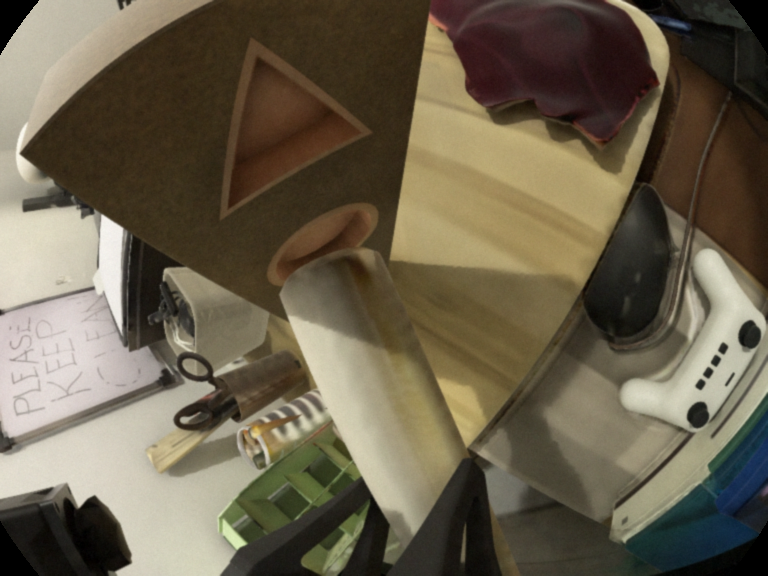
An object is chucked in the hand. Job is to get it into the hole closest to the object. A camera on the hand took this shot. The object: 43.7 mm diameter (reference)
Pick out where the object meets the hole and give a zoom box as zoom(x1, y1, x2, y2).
zoom(130, 136, 570, 576)
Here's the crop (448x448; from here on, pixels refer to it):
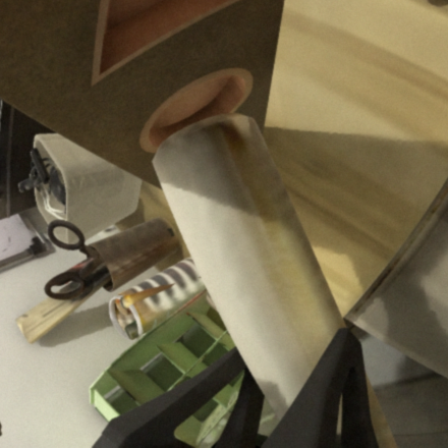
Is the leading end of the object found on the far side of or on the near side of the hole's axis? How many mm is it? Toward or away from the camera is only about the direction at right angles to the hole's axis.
Near side, 5.7 mm
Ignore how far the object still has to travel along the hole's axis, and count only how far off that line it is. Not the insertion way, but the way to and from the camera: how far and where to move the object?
5.7 mm farther from the camera
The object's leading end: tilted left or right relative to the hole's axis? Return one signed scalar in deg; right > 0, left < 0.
+11
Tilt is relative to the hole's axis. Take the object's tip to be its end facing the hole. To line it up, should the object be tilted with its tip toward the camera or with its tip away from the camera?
Tilt it 5° with its tip away from the camera.
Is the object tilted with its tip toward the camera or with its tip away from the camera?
It's tilted 5° with its tip toward the camera.
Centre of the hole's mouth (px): x=199, y=113
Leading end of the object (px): x=200, y=134
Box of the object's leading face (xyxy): [154, 110, 245, 154]
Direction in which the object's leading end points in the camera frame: [-0.40, -0.91, 0.11]
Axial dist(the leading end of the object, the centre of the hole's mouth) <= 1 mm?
No
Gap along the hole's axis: 9.9 mm
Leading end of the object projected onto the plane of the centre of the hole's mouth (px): x=188, y=114
